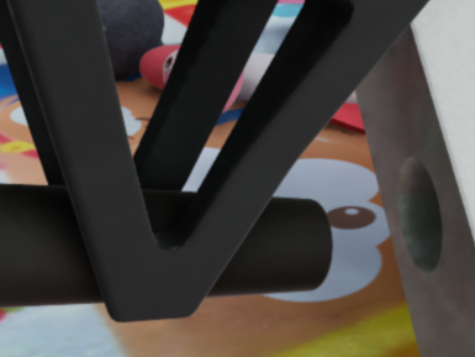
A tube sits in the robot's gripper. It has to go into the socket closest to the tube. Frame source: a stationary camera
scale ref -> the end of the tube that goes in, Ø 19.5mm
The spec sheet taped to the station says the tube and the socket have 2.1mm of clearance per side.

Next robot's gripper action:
Swing the tube's back end 7° toward the bottom of the picture and 15° to the far side, pivoting on its leading end. Move the tube 3.2 mm toward the top of the picture and 1.6 mm to the far side. Then slide it straight in.
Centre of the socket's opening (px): (418, 214)
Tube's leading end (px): (312, 244)
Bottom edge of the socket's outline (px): (427, 272)
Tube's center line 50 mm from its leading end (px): (53, 244)
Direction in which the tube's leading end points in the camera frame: [0.90, 0.08, 0.42]
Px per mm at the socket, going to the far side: 1.7
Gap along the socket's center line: 23.6 mm
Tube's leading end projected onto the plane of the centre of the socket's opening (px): (423, 229)
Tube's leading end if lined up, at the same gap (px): (308, 228)
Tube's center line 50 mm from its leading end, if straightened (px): (51, 279)
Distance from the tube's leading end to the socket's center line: 3.6 mm
